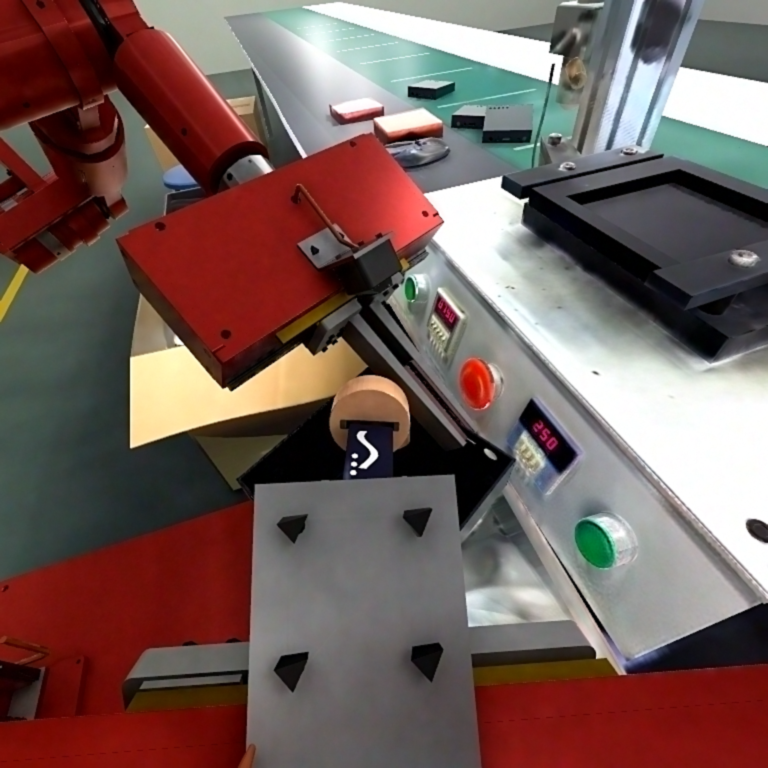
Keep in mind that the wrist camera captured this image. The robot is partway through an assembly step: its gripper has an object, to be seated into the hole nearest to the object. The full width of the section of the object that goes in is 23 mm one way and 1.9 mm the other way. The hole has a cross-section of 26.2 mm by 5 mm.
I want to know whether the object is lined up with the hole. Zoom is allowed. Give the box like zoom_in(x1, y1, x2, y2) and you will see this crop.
zoom_in(330, 380, 430, 480)
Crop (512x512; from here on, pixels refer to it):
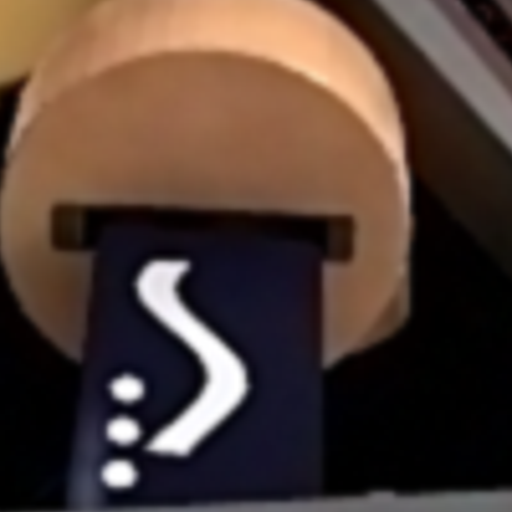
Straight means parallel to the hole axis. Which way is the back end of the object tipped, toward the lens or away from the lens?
Away from the lens
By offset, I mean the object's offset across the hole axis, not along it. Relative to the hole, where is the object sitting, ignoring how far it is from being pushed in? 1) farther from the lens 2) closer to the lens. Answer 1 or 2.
2
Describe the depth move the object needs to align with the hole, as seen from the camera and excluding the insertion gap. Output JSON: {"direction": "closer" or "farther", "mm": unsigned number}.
{"direction": "farther", "mm": 1.8}
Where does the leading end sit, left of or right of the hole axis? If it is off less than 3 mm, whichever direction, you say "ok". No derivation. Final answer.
ok
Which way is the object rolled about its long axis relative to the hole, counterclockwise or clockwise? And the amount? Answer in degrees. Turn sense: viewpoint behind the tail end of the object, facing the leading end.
clockwise, 4 degrees
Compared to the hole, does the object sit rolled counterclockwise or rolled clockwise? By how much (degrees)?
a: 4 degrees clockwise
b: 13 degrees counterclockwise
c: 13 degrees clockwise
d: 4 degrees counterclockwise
a
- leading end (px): [210, 236]
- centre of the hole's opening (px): [202, 232]
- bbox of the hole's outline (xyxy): [77, 206, 329, 258]
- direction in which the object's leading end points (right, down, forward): [0.01, -0.62, 0.78]
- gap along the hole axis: 3.7 mm
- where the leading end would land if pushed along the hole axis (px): [211, 218]
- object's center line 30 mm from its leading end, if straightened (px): [198, 413]
